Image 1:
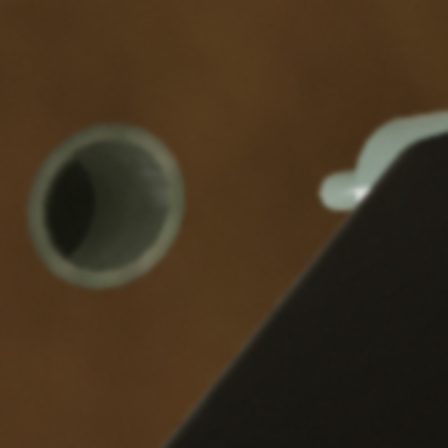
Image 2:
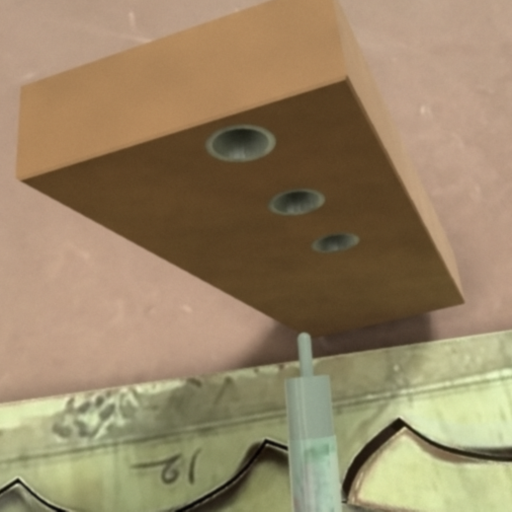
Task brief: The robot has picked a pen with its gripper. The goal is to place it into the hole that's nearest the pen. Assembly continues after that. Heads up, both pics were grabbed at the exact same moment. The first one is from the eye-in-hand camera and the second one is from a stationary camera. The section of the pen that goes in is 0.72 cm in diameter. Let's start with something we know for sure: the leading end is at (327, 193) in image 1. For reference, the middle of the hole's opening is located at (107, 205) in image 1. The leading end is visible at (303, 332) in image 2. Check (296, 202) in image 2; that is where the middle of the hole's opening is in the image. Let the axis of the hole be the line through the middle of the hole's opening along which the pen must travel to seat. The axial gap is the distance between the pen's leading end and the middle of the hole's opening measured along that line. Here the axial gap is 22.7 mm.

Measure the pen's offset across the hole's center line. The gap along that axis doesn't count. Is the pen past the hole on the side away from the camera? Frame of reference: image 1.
Yes

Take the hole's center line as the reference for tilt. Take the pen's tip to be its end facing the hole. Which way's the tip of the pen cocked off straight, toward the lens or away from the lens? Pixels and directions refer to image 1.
Toward

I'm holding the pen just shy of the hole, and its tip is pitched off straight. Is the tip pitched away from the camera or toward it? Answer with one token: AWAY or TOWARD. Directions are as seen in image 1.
TOWARD

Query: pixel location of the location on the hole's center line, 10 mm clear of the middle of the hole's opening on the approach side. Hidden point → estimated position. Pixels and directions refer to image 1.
(181, 201)

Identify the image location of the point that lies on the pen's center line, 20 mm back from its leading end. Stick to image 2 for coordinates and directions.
(313, 461)

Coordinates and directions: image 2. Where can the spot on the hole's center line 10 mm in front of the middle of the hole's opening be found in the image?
(303, 255)

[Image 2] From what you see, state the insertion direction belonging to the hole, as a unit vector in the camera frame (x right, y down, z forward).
[-0.16, -0.91, 0.39]

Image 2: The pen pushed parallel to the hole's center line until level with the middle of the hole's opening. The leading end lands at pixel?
(287, 208)

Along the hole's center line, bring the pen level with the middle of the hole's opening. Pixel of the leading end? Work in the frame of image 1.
(149, 201)
